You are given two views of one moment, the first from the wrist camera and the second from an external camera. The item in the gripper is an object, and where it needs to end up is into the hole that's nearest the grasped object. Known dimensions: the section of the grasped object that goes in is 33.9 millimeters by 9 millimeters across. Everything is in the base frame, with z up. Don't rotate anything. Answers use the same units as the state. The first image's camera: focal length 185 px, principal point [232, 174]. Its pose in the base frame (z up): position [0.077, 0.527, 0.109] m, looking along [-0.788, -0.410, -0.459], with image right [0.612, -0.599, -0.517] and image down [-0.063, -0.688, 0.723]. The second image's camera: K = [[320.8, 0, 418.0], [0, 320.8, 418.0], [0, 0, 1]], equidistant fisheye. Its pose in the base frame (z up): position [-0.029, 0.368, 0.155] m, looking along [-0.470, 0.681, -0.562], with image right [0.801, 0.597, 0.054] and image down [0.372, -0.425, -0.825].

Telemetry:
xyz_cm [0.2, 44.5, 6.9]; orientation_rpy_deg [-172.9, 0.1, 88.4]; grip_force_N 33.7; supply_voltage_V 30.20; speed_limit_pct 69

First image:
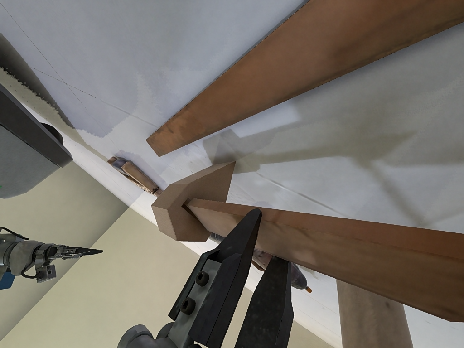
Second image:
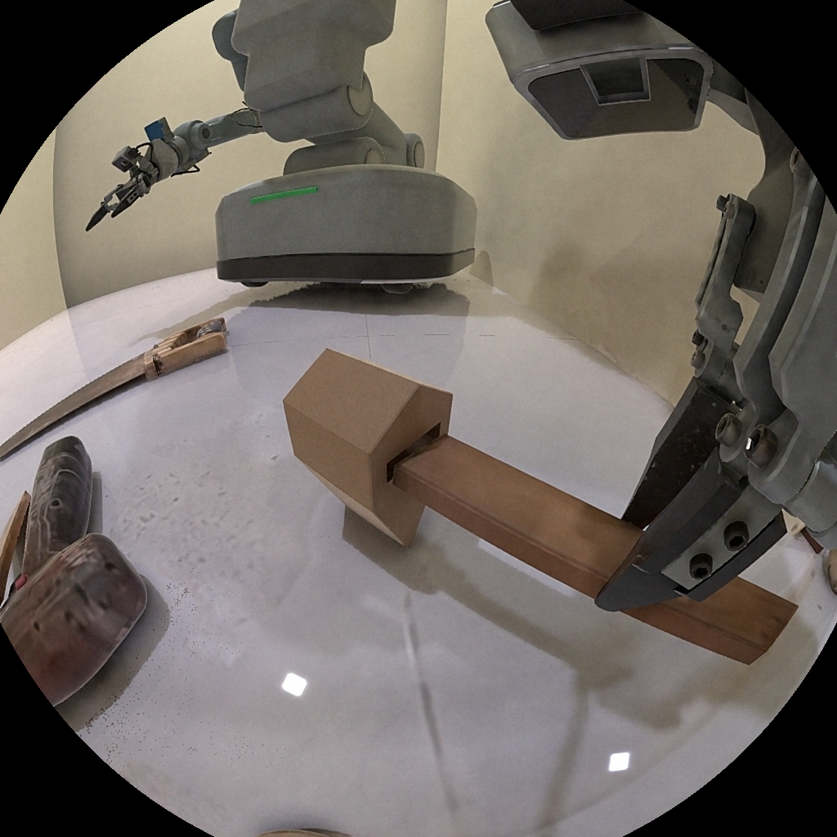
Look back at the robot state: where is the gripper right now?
[0.2, 44.5, 6.9]
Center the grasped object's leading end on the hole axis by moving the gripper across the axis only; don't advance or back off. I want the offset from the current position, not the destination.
[0.0, 0.2, 0.0]
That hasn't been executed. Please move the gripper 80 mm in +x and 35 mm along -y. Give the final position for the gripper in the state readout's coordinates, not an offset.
[8.2, 41.0, 6.9]
